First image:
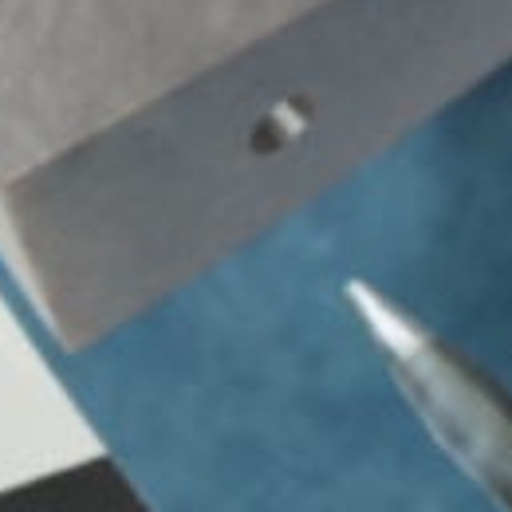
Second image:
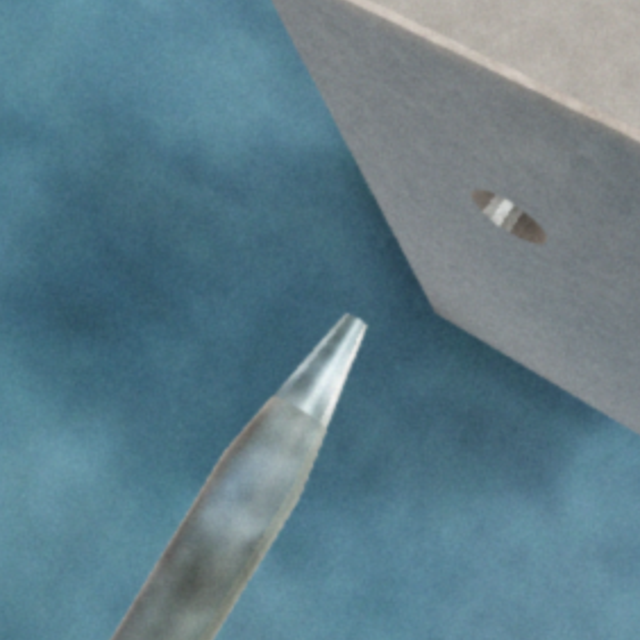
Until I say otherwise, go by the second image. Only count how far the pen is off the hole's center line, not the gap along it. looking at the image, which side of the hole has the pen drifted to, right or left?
left

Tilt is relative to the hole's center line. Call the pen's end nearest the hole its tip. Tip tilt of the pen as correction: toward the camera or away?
As correction, the tip should be tilted 4° toward the camera.

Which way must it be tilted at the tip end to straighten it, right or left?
right

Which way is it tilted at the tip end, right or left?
left

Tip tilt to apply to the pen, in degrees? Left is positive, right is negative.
-4°

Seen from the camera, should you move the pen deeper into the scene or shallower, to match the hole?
Deeper

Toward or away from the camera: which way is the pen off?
Toward the camera

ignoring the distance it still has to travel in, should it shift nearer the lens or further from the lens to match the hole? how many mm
further from the lens, 3.0 mm
